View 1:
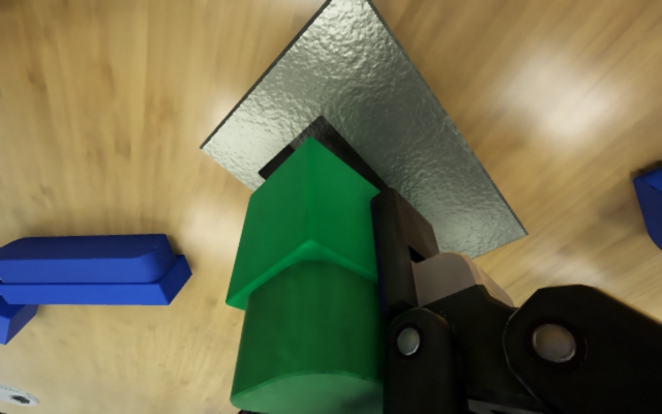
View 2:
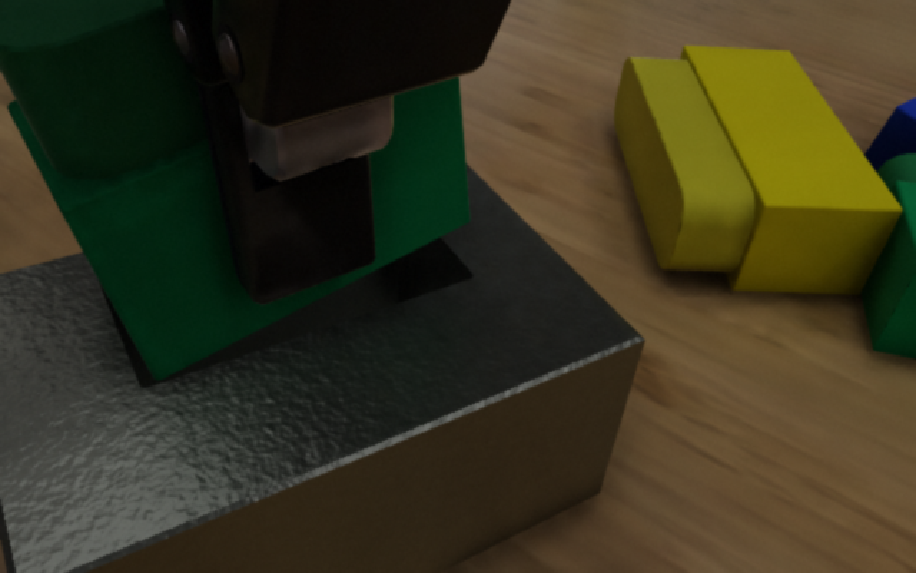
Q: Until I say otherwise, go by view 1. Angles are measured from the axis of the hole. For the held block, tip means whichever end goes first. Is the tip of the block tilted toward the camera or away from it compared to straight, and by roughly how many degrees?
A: Toward the camera, 6.3°

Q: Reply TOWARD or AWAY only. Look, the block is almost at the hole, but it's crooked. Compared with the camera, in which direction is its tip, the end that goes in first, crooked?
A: TOWARD

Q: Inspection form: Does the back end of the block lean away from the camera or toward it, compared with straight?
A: The back end leans 6.3° away from the camera.

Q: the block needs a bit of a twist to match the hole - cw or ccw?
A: cw

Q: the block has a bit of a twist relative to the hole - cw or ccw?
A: ccw

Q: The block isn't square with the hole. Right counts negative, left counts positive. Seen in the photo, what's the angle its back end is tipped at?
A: -7.1°

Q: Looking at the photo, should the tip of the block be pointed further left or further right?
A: It should be pointed further right.

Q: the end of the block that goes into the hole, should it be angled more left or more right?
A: right
